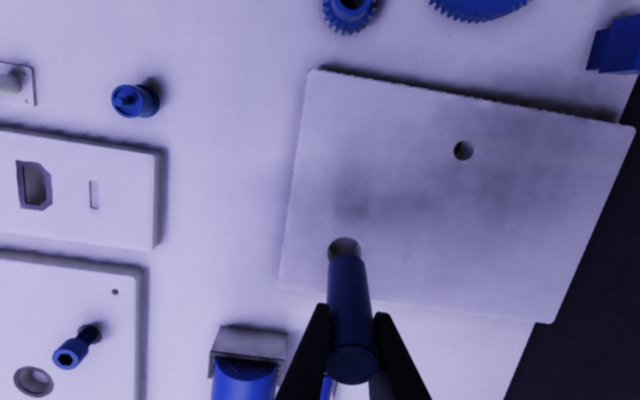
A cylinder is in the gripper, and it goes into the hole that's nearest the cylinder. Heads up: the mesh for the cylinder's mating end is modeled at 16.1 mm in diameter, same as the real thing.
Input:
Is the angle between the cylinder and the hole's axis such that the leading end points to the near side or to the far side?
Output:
Near side

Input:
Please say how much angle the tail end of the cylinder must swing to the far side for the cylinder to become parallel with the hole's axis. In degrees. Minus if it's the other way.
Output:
-4

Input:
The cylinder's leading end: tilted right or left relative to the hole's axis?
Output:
Right

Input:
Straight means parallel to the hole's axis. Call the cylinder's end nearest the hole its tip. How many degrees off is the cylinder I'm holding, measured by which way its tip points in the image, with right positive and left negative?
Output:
4°

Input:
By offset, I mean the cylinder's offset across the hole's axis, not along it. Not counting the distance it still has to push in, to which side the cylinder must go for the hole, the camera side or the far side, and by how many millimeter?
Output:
To the far side, 3.7 mm.

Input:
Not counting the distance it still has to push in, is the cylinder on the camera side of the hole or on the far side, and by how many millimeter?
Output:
On the camera side, 3.7 mm.

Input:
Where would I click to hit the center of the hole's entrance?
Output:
x=344, y=253

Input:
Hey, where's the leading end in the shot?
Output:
x=346, y=269

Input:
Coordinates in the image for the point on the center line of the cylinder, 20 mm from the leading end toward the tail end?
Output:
x=348, y=299

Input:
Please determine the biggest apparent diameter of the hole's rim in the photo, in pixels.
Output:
34

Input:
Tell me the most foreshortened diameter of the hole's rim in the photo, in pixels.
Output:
30

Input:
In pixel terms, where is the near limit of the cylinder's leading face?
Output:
x=343, y=253

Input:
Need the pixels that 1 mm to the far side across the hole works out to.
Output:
1.8

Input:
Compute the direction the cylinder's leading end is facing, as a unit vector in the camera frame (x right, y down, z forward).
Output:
[0.04, -0.37, 0.93]

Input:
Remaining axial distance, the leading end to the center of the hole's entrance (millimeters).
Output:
22.6 mm

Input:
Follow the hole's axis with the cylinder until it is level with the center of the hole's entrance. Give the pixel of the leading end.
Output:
x=342, y=246

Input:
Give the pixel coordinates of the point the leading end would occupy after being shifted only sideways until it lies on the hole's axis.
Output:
x=349, y=276
